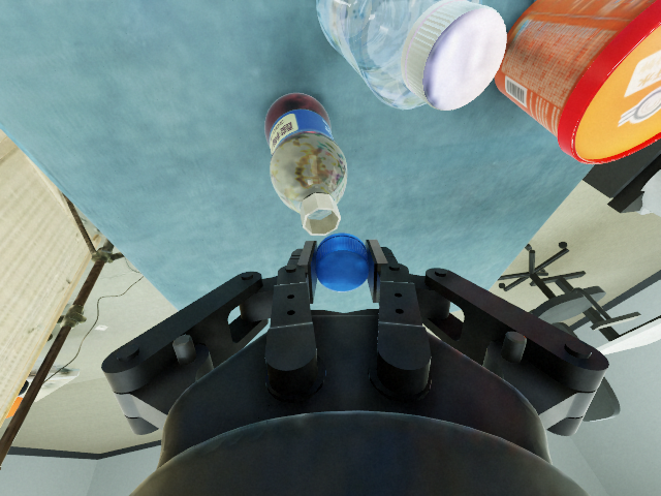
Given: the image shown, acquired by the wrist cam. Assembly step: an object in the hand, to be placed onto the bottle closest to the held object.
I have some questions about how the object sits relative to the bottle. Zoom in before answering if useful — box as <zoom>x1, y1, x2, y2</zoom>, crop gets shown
<zoom>290, 170, 400, 280</zoom>
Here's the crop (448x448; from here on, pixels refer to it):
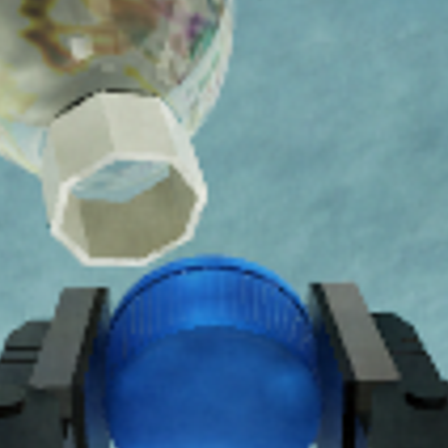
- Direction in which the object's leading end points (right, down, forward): [0.01, -0.53, 0.85]
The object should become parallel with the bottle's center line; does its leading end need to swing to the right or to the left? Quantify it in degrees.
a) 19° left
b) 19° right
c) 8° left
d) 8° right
c
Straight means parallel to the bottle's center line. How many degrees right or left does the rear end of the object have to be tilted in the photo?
8° right.
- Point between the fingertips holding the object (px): (210, 361)
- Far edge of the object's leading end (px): (226, 425)
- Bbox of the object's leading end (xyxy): [106, 254, 312, 426]
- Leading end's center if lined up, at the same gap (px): (156, 321)
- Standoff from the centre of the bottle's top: 23.2 mm
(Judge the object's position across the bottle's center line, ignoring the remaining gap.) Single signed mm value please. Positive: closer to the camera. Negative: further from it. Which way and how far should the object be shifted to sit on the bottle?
8.3
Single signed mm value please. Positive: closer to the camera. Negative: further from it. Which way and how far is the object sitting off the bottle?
-8.3
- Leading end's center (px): (209, 344)
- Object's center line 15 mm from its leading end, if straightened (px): (233, 426)
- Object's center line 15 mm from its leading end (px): (213, 405)
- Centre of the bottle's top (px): (128, 212)
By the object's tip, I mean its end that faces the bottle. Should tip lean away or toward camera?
toward
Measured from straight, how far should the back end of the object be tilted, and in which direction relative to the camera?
19°, away from the camera
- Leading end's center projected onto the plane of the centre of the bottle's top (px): (177, 237)
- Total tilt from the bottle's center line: 20°
